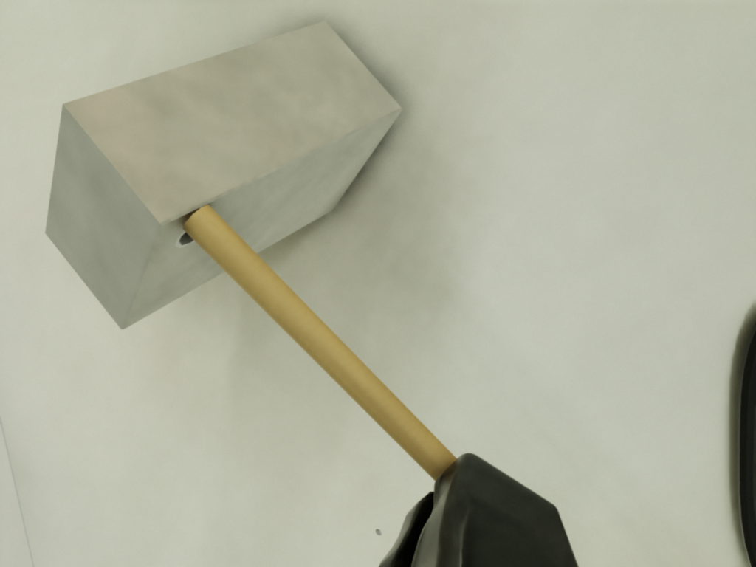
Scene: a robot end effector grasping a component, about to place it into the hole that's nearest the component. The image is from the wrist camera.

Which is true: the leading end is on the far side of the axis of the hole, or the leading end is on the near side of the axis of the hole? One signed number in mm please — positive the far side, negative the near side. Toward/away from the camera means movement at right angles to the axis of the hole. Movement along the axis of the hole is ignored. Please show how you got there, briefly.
Leading end at (196, 217), hole at (195, 232)
Gap along the axis ≈ 0.5 mm
Pushed straight in, it lands at (194, 215)
Its miss has a component of 13.8 px to the near side
Scale that way ≈ 1.73 px/mm
Offset = 13.8 / 1.73 = 8.0 mm
So: -8.0

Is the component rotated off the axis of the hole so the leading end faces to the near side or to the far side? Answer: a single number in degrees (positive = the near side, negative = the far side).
4

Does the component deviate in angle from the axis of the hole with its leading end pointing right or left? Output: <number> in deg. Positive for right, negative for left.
-5
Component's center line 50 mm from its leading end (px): (387, 409)
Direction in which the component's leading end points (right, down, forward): [-0.70, -0.71, 0.01]
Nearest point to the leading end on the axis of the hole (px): (197, 234)
